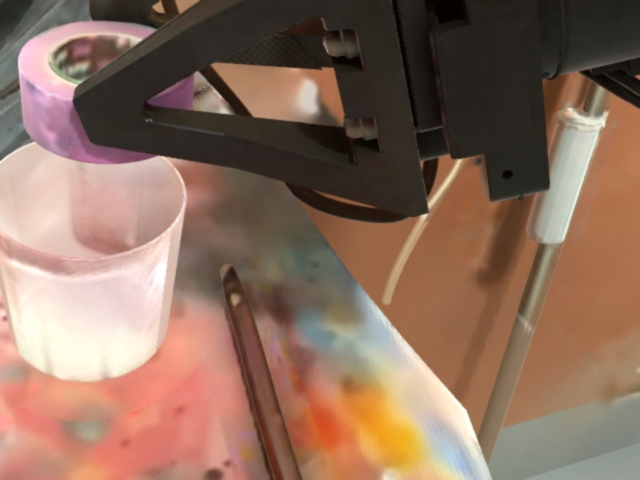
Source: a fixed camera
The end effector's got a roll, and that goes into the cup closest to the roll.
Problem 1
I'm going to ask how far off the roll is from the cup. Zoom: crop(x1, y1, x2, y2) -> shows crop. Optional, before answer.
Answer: crop(0, 0, 340, 340)
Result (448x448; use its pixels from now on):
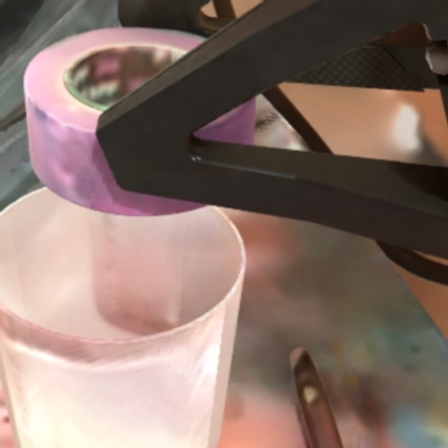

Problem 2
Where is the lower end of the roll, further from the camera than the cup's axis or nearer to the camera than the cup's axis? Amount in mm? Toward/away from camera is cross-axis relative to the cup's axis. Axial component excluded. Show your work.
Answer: Leading end at (143, 155), cup at (114, 252)
Gap along the axis ≈ 26.5 mm
Pushed straight in, it lands at (144, 259)
Its miss has a component of 7.0 px nearer to the camera
Scale that way ≈ 3.04 px/mm
Offset = 7.0 / 3.04 = 2.3 mm
Answer: 2.3 mm nearer

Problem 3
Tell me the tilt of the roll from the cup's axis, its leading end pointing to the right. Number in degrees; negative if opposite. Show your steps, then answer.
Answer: Leading end at (143, 155)
10 mm back along its center line: (142, 110)
If it were straight, that would be at (143, 112)
The difference has a component of 0.7 px to the left
At about 5.37 px/mm, that's 0.7 / 5.37 = 0.1 mm
Its upper end leans asin(0.1 / 10) = 1° that way, so its leading end points to the right
Answer: 1

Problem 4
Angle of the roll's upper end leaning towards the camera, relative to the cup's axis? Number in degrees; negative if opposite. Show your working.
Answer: If it were straight, the roll would be seen about 55° from end-on
It's seen about 58° from end-on
Its upper end leans 58 - 55 = 3° further from the camera, so its leading end points nearer to the camera
Answer: -3
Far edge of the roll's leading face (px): (141, 100)
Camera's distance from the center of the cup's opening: 27.5 cm
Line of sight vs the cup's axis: 51°
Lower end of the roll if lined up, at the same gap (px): (111, 148)
